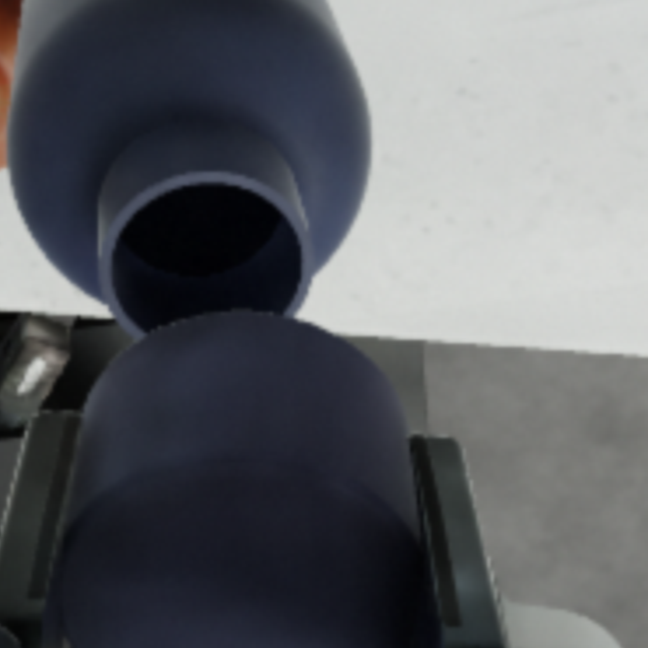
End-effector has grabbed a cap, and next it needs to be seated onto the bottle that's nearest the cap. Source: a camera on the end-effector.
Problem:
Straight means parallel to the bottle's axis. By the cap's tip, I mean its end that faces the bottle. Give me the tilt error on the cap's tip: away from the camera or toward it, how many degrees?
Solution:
Toward the camera, 2°
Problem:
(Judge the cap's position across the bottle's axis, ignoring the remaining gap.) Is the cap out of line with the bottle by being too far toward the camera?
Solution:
Yes
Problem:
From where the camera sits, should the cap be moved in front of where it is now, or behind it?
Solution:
behind
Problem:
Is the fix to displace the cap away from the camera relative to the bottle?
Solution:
Yes
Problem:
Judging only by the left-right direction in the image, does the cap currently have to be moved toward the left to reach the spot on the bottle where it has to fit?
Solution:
Yes
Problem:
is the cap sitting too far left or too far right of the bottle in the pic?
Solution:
too far right
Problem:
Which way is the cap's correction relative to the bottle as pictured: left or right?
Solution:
Left
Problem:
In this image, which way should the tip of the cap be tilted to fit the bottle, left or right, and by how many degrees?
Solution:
Left, 7 degrees
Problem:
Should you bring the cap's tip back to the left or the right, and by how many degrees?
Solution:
The left, 7°
